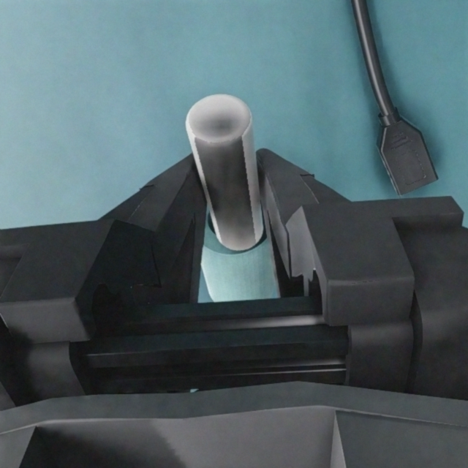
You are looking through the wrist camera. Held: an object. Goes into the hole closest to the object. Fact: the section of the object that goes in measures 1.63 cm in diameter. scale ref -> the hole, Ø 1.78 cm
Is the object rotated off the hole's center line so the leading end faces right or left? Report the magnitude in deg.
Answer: 2° right

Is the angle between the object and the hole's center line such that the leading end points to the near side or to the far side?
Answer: far side

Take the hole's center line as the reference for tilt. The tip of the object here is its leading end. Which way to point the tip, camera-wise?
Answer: Toward the camera.

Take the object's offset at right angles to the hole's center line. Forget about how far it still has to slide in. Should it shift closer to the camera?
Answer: No

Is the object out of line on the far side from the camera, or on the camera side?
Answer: On the camera side, 6.6 mm.

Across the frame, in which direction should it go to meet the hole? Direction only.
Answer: left

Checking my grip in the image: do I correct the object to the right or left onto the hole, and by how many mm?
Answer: Left, 1.9 mm
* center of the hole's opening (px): (232, 217)
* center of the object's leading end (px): (239, 231)
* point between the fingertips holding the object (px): (232, 179)
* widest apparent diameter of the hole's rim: 51 px
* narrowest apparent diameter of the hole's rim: 42 px
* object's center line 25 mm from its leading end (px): (233, 192)
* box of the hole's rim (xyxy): [207, 197, 258, 239]
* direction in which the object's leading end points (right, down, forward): [0.09, 0.46, 0.88]
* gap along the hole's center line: 1.3 mm
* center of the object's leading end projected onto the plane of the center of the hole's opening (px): (240, 233)
